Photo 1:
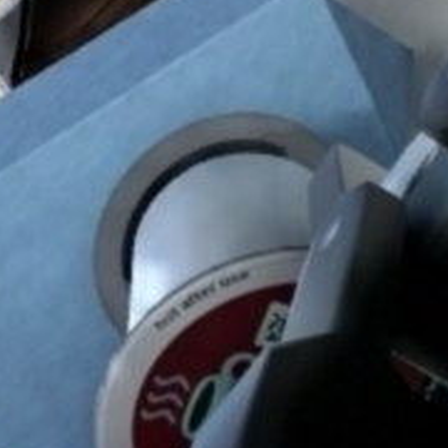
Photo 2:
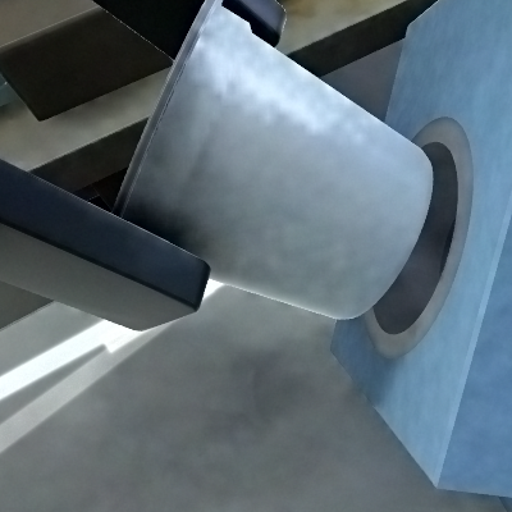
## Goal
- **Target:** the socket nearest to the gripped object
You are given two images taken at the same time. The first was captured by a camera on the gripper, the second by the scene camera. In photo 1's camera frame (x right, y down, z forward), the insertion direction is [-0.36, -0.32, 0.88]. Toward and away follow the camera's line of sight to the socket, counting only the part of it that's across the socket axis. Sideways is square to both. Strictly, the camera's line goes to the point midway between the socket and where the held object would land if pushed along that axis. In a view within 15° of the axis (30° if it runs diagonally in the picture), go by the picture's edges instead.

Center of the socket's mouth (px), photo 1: (231, 246)
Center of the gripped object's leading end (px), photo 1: (242, 248)
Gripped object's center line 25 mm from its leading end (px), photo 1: (267, 334)
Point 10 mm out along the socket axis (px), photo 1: (252, 272)
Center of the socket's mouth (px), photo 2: (407, 238)
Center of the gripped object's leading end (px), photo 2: (379, 236)
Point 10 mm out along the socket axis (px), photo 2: (361, 227)
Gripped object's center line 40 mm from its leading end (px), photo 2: (183, 141)
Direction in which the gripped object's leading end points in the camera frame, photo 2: [0.87, 0.38, 0.30]
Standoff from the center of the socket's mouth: 7 mm
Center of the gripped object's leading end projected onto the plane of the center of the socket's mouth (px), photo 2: (412, 244)
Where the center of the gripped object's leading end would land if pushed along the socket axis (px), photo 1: (227, 230)
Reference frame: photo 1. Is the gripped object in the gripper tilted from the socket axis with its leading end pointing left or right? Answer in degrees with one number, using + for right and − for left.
11.5
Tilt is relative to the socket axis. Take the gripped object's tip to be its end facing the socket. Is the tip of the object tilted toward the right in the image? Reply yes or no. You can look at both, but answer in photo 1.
yes
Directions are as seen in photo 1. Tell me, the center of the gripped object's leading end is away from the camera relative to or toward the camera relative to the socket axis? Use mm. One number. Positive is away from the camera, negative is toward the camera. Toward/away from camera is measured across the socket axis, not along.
-3
